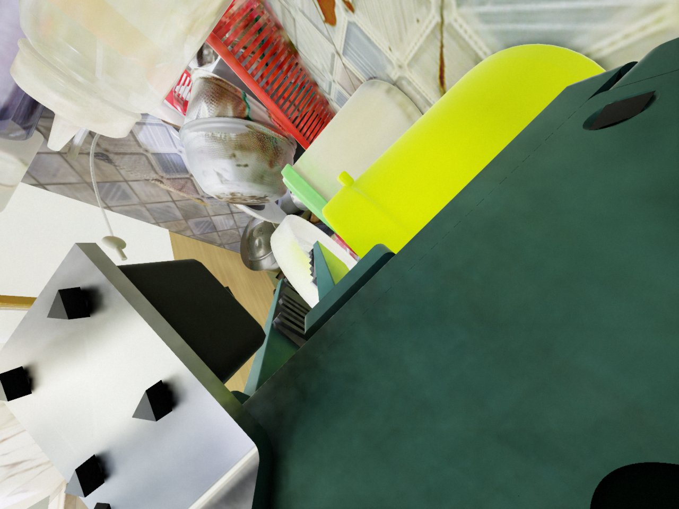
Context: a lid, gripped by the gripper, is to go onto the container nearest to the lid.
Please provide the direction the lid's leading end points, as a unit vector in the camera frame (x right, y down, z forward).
[0.69, -0.71, -0.17]
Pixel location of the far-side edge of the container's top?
[380, 261]
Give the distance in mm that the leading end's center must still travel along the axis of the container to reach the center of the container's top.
19 mm
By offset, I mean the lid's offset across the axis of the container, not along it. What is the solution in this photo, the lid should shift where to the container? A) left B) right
B
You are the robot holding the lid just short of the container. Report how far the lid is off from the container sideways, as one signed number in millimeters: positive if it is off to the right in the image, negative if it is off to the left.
-16 mm
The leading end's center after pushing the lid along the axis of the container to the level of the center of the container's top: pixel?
[365, 251]
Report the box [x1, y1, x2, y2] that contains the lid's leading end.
[286, 213, 407, 334]
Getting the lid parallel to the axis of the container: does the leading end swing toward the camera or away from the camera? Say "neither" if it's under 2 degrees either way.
neither
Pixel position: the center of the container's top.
[379, 265]
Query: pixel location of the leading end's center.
[349, 268]
